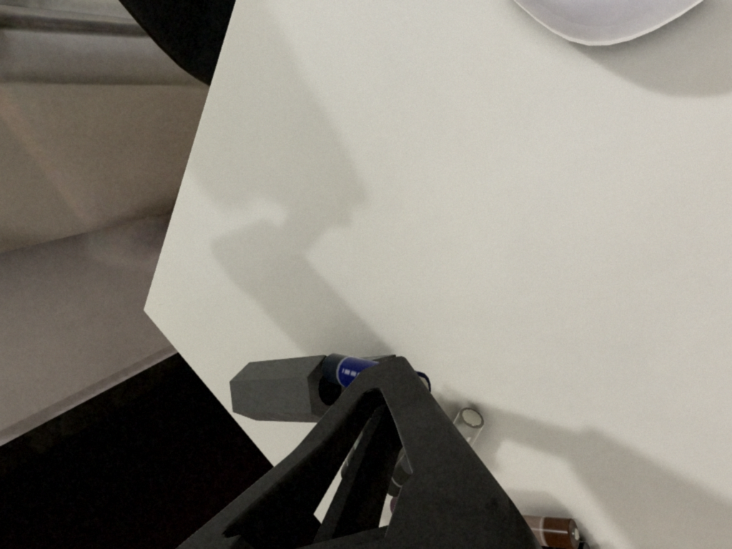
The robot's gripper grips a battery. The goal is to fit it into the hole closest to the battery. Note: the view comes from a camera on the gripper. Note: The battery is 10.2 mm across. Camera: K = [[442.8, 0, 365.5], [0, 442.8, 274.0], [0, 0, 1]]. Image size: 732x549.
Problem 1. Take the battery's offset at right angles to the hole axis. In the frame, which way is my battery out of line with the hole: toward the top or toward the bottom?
top
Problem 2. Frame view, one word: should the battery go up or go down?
down
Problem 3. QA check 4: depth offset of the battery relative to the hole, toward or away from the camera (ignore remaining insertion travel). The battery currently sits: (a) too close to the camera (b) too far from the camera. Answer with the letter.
a
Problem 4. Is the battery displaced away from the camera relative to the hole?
No
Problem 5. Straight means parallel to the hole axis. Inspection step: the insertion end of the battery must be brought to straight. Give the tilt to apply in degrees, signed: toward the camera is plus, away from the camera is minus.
14°
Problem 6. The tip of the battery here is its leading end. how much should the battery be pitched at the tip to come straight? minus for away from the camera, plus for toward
+14°
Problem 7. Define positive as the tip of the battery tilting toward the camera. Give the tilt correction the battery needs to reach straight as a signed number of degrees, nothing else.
14
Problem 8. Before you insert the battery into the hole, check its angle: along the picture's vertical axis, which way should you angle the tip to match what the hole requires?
Down
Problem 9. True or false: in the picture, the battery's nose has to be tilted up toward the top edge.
False
